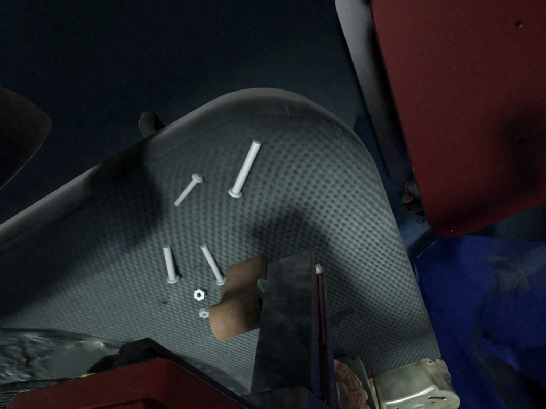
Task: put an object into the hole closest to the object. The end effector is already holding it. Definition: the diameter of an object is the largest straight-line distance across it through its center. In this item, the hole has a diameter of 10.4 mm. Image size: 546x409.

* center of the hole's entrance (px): (262,306)
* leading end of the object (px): (259,286)
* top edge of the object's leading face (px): (257,279)
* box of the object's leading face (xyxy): [255, 279, 263, 294]
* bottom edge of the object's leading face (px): (261,294)
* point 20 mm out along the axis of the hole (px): (297,293)
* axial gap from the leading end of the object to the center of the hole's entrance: 2.8 mm
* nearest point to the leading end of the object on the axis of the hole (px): (267,304)
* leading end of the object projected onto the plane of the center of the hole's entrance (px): (254,288)

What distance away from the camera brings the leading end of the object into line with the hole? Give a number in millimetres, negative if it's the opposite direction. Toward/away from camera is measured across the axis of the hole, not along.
2.4

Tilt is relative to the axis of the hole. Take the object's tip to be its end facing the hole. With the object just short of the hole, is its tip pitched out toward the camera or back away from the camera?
Back away from the camera

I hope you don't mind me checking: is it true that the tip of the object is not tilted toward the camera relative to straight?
Yes

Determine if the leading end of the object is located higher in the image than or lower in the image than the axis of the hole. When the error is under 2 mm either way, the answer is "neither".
higher

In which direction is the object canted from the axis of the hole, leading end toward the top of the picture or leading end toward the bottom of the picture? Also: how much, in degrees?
up, 3°
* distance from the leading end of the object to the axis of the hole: 10.1 mm
